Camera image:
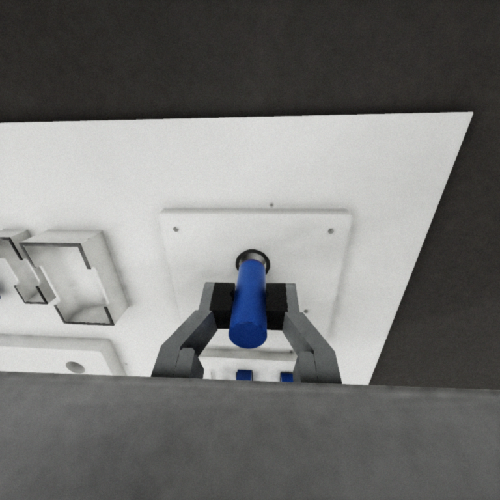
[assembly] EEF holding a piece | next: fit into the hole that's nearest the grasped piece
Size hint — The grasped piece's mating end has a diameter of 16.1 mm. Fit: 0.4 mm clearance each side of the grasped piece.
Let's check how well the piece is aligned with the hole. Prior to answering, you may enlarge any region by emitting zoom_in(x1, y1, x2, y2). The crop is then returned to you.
zoom_in(190, 230, 310, 350)
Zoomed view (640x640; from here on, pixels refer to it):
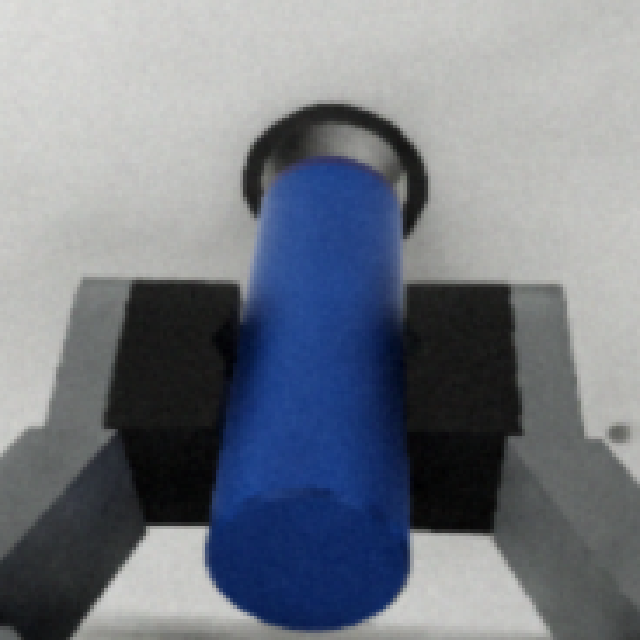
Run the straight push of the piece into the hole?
Yes. It's lined up and straight, so slide it straight in.
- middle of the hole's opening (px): [334, 185]
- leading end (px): [331, 213]
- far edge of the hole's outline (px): [327, 245]
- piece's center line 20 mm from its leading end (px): [322, 325]
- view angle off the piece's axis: 34°
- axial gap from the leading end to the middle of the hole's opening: 6 mm
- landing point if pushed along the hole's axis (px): [334, 185]
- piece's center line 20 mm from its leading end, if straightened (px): [318, 323]
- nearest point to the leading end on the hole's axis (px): [331, 213]
